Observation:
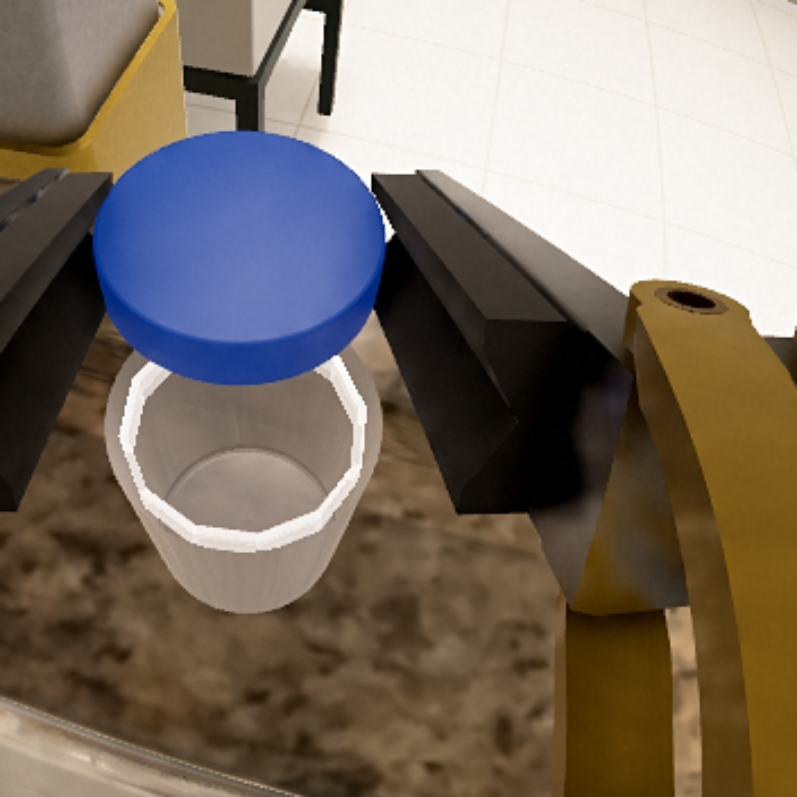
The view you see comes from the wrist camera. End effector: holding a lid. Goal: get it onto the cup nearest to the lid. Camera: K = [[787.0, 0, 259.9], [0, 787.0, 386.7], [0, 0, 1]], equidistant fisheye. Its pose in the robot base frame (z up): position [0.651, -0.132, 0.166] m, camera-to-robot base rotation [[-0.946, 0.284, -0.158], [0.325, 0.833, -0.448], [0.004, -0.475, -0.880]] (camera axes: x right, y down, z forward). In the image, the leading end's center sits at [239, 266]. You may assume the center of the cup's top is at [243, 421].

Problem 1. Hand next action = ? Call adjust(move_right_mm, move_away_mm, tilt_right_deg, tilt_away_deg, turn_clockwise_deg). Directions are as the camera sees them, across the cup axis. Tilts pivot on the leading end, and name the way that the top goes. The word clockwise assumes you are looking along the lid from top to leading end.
adjust(-0.2, -23.7, -1, -3, 0)

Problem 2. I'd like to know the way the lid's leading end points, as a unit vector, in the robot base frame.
[0.03, 0.04, -1.00]

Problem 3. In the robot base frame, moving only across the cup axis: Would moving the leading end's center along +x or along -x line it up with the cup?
+x

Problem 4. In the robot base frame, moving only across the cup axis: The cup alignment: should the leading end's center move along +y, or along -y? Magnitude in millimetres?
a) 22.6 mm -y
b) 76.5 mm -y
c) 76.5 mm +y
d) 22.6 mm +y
d

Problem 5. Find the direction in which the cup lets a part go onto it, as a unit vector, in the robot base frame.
[0.00, 0.00, -1.00]

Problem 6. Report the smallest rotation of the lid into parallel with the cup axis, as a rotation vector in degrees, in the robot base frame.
[-3, 2, 0]
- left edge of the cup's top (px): [119, 425]
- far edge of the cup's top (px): [240, 317]
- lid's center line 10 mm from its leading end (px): [239, 224]
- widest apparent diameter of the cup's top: 246 px
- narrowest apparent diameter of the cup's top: 220 px
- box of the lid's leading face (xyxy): [101, 171, 378, 385]
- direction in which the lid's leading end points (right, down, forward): [-0.02, 0.52, 0.85]
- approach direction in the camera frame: [0.00, 0.47, 0.88]
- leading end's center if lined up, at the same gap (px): [242, 394]
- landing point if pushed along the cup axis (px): [240, 298]
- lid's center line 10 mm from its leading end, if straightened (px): [238, 227]
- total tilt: 3.0 deg
